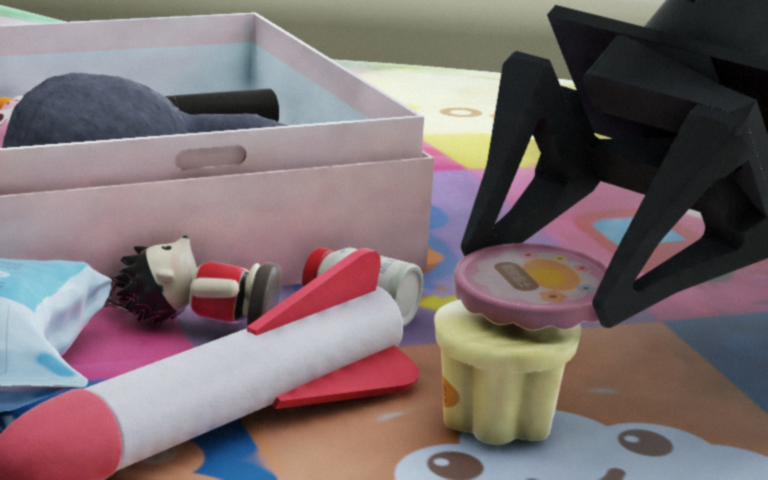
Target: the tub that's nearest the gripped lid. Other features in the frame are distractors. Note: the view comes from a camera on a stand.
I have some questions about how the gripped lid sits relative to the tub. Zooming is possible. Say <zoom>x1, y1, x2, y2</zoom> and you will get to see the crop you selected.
<zoom>320, 110, 660, 450</zoom>
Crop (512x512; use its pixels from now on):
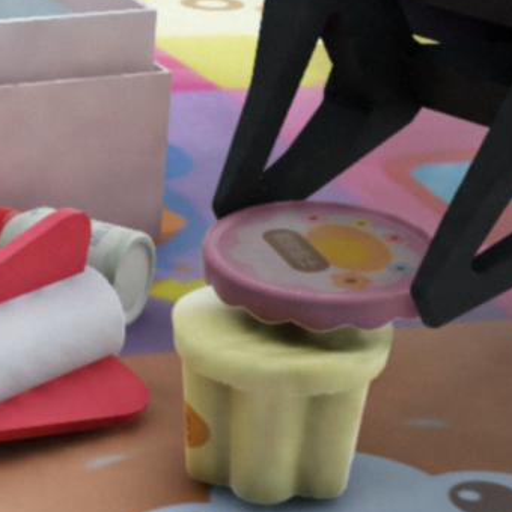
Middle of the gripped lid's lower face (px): x=322, y=280
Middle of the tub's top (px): x=282, y=321
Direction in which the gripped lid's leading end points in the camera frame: [-0.03, 0.92, 0.40]
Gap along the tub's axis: 6.4 mm
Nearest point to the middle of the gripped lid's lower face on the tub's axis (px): x=285, y=296
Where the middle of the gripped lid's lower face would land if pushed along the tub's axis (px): x=320, y=305

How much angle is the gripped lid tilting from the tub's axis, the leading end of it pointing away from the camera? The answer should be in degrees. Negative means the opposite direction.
3

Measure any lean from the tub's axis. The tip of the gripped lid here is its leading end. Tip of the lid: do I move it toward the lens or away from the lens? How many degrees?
Toward the lens, 3°

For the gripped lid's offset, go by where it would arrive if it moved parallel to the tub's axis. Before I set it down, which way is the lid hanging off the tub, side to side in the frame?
Right

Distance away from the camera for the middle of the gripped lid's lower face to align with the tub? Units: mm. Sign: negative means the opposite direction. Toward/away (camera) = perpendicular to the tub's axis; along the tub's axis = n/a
-12.2

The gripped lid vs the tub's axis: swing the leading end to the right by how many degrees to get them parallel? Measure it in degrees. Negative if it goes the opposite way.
-1

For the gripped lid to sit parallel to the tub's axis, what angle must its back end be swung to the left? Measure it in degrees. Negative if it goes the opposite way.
-1
